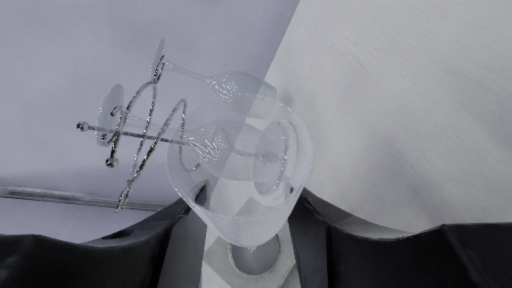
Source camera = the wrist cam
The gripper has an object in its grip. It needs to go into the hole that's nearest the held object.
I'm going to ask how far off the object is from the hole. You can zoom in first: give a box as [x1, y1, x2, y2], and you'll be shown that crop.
[140, 108, 320, 288]
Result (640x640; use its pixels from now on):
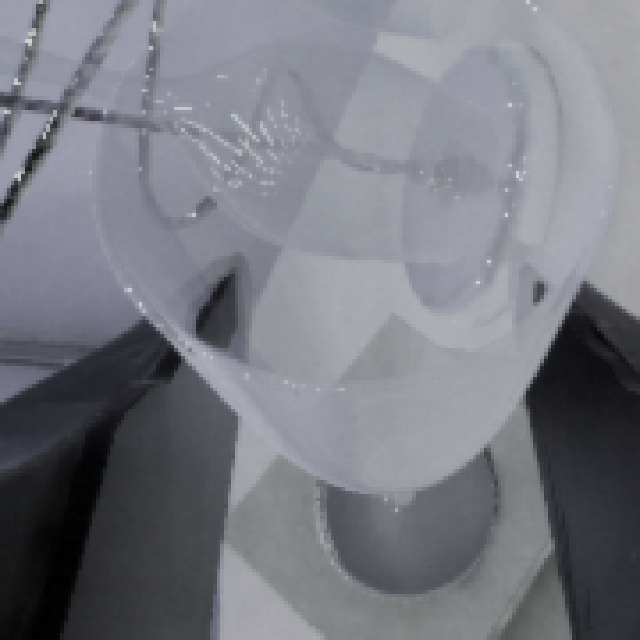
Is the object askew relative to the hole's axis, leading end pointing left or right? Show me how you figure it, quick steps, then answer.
Leading end at x=404, y=497
50 mm back along its center line: x=399, y=461
If it were straight, that would be at x=382, y=455
The difference has a component of 17.5 px right
At about 3.77 px/mm, that's 17.5 / 3.77 = 4.6 mm
Its back end leans asin(4.6 / 50) = 5° that way, so its leading end points left
Final answer: left
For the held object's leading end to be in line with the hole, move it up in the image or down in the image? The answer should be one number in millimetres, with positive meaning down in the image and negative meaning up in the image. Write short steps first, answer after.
Leading end at x=404, y=497, hole at x=406, y=489
Gap along the axis ≈ 5.5 mm
Pushed straight in, it lands at x=406, y=501
Its miss has a component of 12.4 px down in the image
Scale that way ≈ 3.36 px/mm
Offset = 12.4 / 3.36 = 3.7 mm
Final answer: -3.7
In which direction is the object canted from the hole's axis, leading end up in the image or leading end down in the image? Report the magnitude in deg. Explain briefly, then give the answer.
Leading end at x=404, y=497
50 mm back along its center line: x=399, y=461
If it were straight, that would be at x=382, y=455
The difference has a component of 7.2 px down in the image
At about 3.97 px/mm, that's 7.2 / 3.97 = 1.8 mm
Its back end leans asin(1.8 / 50) = 2° that way, so its leading end points up in the image
Final answer: 2 degrees up
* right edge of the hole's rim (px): x=499, y=487
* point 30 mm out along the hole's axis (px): x=394, y=465
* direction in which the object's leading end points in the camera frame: [0.02, 0.56, 0.83]
